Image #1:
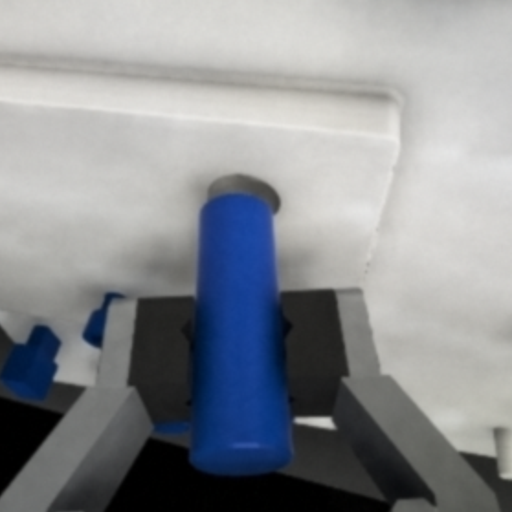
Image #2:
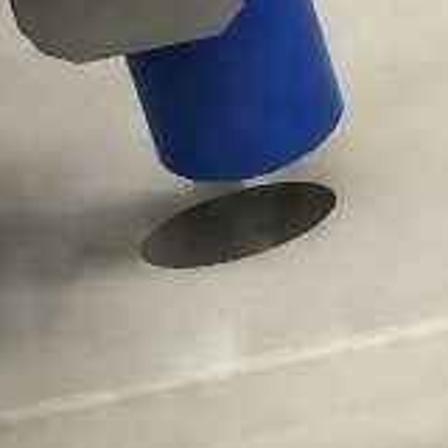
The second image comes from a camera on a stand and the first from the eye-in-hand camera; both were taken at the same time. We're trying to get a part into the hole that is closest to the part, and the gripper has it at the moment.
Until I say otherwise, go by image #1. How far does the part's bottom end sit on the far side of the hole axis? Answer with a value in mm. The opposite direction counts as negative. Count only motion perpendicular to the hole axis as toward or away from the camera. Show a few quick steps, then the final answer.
Image #1: leading end at (235, 216), hole at (243, 200)
Image #2: leading end at (252, 131), hole at (237, 223)
Let g be the gap along the axis, d the offset away from image #1's camera, and s the offset to the right in image #1
s ≈ -0.8 mm
In image #1 it looks 3.8 mm out along the axis: 0.78 g + 0.63 d = 3.8
In image #2 it looks 3.3 mm across the axis (right is positive): -0.92 d - 0.39 s = 3.3
Solving: g = 7.5 mm, d = -3.2 mm
So: -3.2
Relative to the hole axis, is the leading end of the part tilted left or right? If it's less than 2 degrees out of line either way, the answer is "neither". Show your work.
Leading end at (235, 216)
30 mm back along its center line: (238, 346)
If it were straight, that would be at (204, 345)
The difference has a component of 33.1 px right
At about 5.59 px/mm, that's 33.1 / 5.59 = 5.9 mm
Its back end leans asin(5.9 / 30) = 11° that way, so its leading end points left
So: left
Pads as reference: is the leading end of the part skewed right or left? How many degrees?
0 degrees
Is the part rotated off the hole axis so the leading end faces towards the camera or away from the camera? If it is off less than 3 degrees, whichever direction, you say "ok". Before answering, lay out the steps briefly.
If it were straight, the part would be seen about 53° from end-on
It's seen about 51° from end-on
Its back end leans 53 - 51 = 2° towards the camera, so its leading end points away from the camera
So: ok
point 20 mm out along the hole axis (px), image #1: (226, 273)
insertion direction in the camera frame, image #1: [0.17, -0.74, 0.65]
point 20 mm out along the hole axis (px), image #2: (173, 2)
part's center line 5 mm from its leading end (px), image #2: (235, 81)
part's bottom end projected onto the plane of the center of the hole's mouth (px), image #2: (275, 213)
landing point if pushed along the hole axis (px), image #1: (242, 190)
